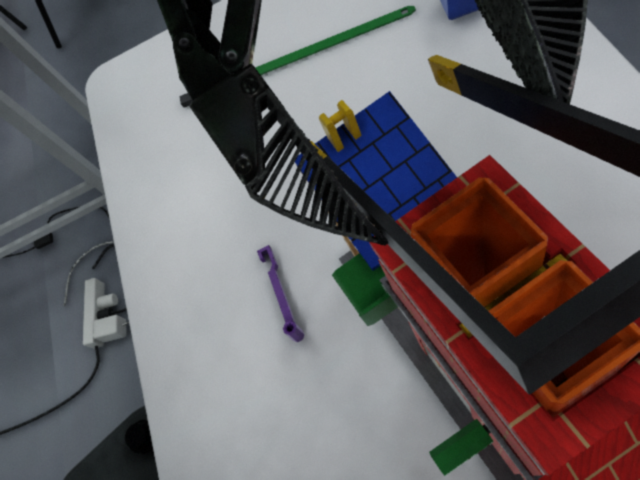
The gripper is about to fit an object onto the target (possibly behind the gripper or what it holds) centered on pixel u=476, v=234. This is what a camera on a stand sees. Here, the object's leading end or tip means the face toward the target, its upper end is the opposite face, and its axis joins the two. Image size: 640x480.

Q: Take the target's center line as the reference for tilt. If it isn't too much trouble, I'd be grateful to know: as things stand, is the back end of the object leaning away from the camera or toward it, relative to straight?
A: Away
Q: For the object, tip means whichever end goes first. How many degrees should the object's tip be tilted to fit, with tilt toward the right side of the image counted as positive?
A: -13.2°
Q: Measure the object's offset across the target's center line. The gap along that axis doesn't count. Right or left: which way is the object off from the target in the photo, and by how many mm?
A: Left, 1 mm
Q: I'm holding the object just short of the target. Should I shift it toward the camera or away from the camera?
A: I should shift it toward the camera.
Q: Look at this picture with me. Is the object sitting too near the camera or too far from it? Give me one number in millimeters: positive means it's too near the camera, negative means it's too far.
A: -5 mm
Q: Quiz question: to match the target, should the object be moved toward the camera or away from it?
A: Toward it
